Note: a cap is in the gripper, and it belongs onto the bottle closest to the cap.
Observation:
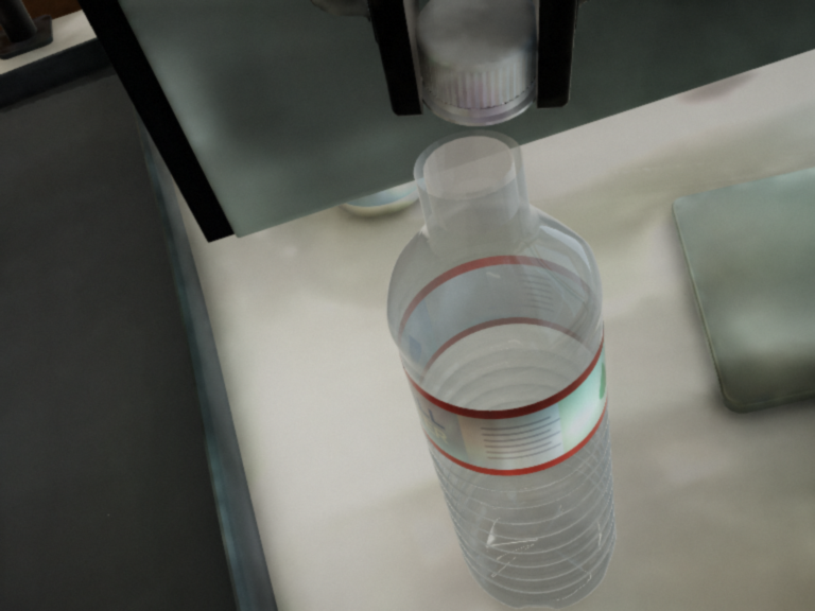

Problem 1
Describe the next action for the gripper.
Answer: Tilt the cap's top 4.1° left and 13.1° to the far side, pivoting on its bottom. Move the cap 6.1 mm left and 4.8 mm to the far side. Then guide it straight on.
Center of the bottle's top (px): (467, 163)
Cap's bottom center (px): (480, 80)
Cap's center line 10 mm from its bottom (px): (478, 45)
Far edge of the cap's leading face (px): (472, 36)
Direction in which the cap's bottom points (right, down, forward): [0.11, 0.51, 0.85]
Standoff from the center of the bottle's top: 25.2 mm
